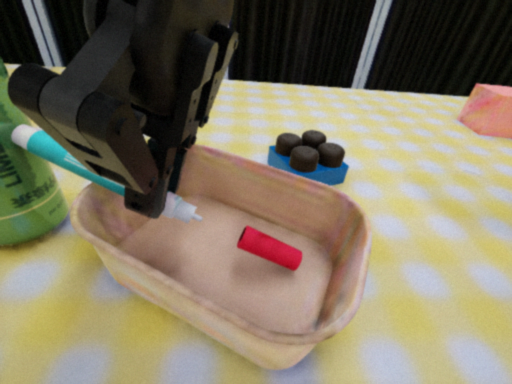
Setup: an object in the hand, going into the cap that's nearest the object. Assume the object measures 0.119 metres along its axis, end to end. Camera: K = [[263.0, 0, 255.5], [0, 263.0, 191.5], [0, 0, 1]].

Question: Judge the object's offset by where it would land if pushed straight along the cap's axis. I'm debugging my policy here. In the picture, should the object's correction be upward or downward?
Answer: Upward

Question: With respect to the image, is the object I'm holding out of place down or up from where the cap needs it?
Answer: down
